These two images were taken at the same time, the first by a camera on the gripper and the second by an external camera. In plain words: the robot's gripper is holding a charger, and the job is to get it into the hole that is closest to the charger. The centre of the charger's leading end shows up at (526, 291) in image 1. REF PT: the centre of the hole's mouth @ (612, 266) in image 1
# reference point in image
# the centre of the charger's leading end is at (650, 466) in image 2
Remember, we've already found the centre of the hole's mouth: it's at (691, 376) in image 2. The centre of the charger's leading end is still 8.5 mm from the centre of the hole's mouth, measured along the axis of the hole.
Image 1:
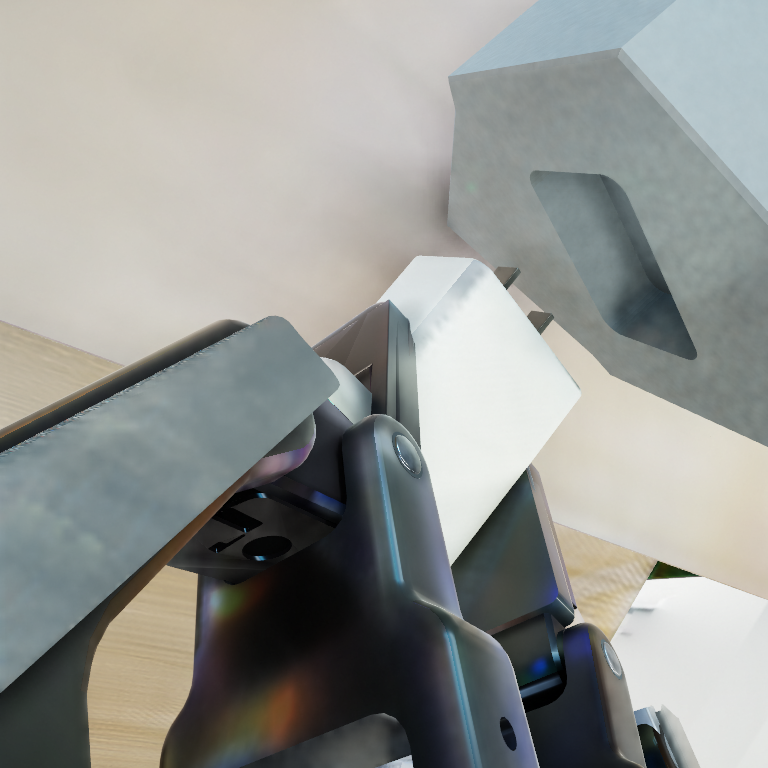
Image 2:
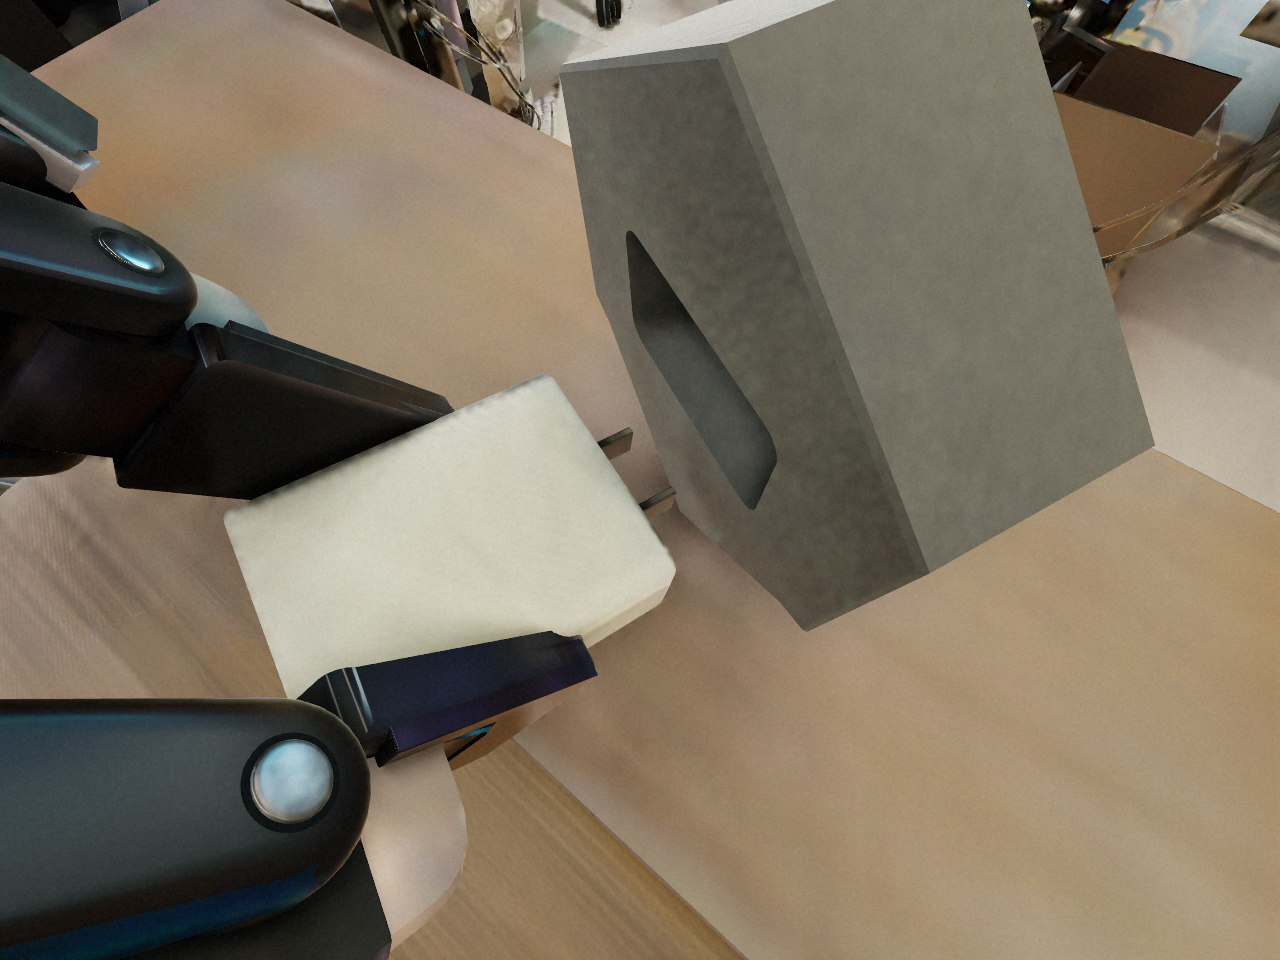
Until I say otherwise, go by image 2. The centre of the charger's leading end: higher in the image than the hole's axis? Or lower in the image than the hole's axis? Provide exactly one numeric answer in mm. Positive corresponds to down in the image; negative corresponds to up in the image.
+9.8
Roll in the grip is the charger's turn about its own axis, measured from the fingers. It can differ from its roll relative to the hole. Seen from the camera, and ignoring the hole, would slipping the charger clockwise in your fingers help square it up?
No
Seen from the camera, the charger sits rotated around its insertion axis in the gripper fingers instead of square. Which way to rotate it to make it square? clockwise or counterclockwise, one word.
counterclockwise
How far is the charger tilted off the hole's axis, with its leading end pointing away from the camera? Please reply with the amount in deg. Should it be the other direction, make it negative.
+11
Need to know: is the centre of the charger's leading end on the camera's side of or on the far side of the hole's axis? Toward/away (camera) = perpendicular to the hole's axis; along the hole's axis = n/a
Far side
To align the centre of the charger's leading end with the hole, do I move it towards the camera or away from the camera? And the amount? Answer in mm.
Towards, 14.6 mm
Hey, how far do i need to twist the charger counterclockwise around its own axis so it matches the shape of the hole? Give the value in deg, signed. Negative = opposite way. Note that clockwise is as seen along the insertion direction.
-1
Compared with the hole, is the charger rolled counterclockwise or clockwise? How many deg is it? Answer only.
Counterclockwise, 1°
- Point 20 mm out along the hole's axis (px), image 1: (527, 342)
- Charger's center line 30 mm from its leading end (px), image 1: (433, 409)
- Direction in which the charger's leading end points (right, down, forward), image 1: [0.62, -0.76, 0.18]
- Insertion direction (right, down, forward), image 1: [0.75, -0.66, 0.08]
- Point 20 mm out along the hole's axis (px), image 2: (563, 436)
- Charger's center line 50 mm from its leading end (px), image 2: (351, 624)
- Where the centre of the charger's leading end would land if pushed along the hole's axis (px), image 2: (695, 444)
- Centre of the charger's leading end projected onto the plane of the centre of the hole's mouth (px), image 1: (558, 263)
